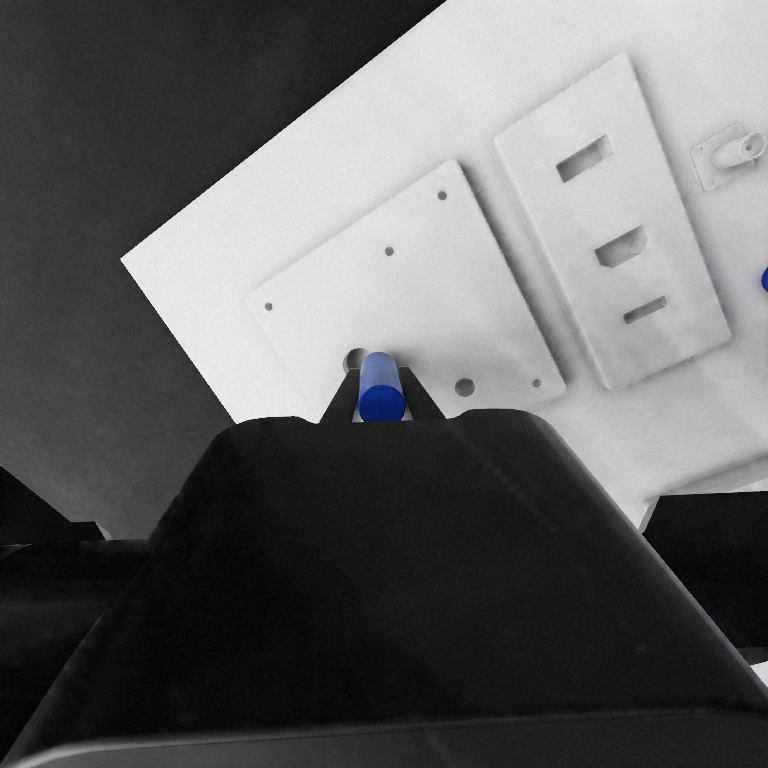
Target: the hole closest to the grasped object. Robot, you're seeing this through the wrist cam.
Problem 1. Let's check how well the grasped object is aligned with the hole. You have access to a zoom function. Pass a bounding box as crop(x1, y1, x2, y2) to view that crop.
crop(310, 290, 430, 410)
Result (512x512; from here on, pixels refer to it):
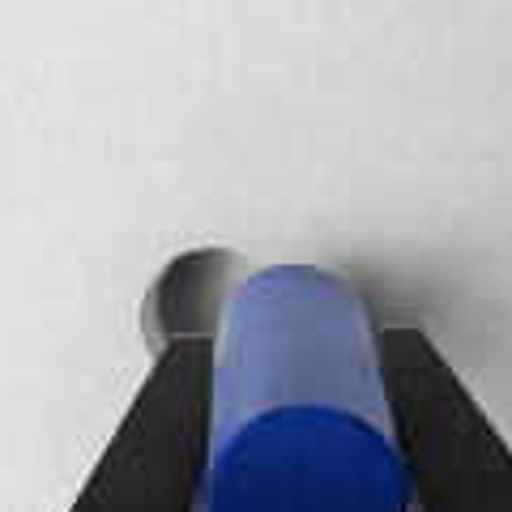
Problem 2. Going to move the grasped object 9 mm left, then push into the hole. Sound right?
No. Swing the grasped object's rear end 10° left, pivoting on its leading end. Then make that move, and slide it straight in.
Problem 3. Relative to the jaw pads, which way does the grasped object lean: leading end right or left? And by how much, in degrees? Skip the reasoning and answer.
0°
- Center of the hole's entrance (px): [217, 324]
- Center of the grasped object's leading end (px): [292, 335]
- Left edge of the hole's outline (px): [141, 321]
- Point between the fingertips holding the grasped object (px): [281, 370]
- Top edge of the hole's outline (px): [216, 247]
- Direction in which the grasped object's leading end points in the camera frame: [-0.04, -0.31, 0.95]
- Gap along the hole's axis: 5 mm
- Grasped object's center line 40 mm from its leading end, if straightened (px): [223, 461]
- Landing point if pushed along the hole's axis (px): [298, 323]
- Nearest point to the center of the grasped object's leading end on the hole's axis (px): [209, 335]
